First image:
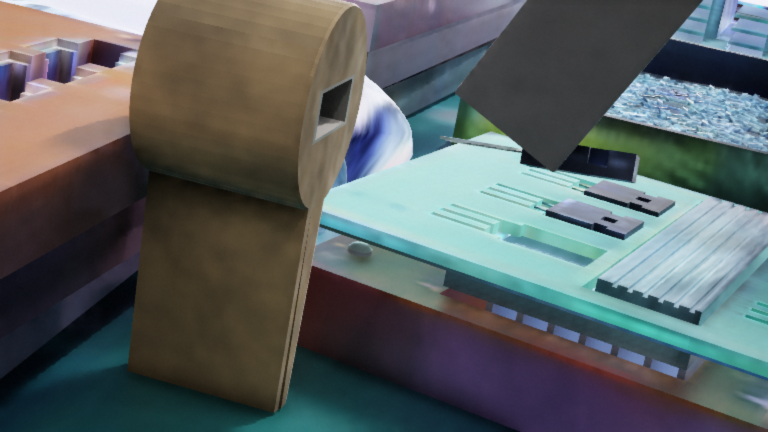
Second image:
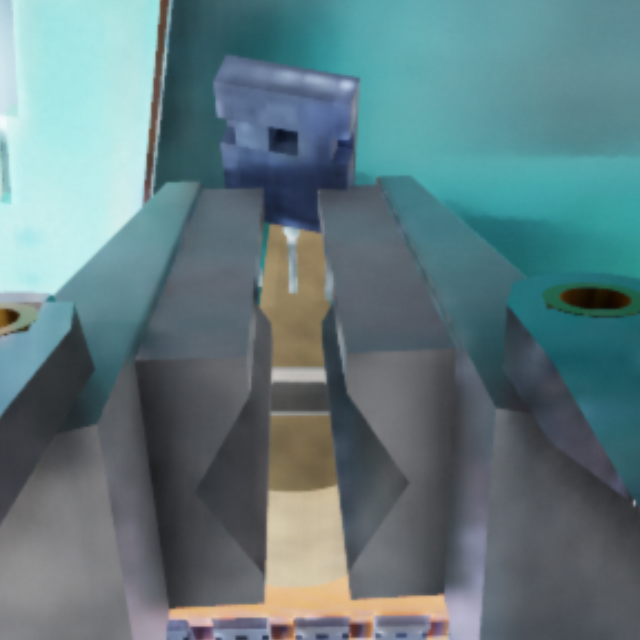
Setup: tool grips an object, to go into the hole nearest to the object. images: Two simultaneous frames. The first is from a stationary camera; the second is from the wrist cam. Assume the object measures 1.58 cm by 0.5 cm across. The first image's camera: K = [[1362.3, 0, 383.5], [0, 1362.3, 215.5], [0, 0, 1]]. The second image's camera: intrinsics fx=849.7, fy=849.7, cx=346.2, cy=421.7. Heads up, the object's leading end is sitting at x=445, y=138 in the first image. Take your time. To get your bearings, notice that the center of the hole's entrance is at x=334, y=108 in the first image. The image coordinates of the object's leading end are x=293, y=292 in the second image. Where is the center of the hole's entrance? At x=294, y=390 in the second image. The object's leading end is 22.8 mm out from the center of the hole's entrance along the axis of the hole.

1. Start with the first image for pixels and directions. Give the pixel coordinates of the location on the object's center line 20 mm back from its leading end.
x=548, y=155
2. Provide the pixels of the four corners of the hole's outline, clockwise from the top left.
x=323, y=93, x=352, y=78, x=344, y=121, x=315, y=140
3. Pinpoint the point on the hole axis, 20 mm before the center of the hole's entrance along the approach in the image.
x=432, y=131
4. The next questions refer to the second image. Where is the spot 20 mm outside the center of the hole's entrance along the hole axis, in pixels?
x=292, y=309
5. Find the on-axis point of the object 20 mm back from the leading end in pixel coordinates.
x=290, y=190
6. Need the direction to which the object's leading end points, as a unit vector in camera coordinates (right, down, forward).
[-0.03, 0.53, 0.85]
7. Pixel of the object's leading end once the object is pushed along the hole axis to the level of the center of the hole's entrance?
x=295, y=387
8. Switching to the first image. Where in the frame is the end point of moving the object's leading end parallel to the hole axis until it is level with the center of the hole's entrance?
x=333, y=112
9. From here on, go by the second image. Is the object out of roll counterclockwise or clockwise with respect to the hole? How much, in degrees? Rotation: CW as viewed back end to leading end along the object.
14.2° clockwise
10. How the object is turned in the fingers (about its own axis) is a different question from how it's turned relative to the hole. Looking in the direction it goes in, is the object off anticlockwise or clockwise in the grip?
clockwise
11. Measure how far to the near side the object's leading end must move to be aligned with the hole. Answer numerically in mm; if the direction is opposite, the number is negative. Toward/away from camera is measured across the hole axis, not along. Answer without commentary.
1
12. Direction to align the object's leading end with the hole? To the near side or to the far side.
near side
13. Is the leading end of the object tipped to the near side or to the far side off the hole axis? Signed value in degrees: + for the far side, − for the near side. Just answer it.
4.4
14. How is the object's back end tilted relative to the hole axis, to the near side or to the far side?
near side
